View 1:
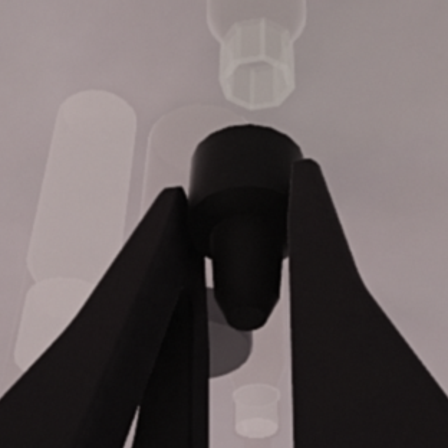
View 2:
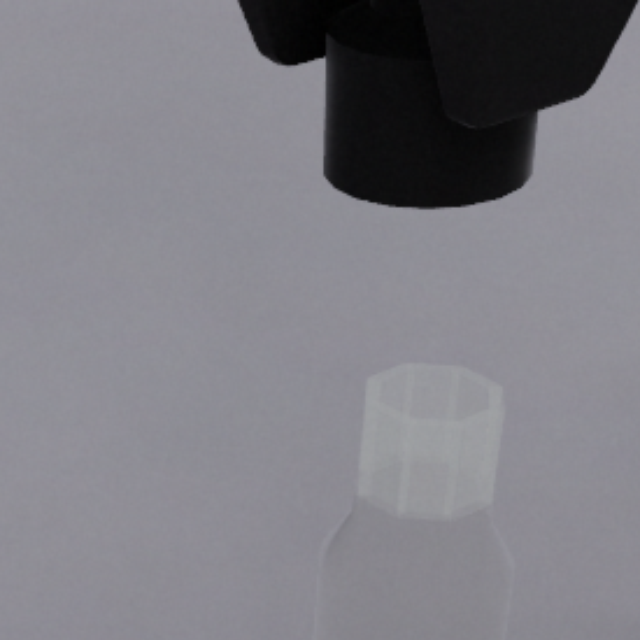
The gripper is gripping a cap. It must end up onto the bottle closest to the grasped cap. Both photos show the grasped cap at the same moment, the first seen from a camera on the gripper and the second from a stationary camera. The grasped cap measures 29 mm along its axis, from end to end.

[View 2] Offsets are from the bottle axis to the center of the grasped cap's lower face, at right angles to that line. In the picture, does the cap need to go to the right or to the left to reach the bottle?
It needs to go to the right.
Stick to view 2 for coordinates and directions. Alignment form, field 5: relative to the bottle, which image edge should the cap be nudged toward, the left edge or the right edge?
Right edge
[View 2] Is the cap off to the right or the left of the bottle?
It's off to the left.
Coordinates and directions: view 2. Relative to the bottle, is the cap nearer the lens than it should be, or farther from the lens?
Nearer
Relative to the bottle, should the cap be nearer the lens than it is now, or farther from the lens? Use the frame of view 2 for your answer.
Farther
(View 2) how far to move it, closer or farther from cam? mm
farther, 4.1 mm
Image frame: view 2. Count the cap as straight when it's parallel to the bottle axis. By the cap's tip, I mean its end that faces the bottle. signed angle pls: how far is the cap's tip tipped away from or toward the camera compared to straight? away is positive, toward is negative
+3°
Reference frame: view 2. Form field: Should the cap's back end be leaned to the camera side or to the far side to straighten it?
The back end should be leaned 3° to the far side.
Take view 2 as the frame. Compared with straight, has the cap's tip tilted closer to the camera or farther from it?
Farther from the camera.
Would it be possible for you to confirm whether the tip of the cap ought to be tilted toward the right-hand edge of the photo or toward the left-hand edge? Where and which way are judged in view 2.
It ought to be tilted toward the left-hand edge.
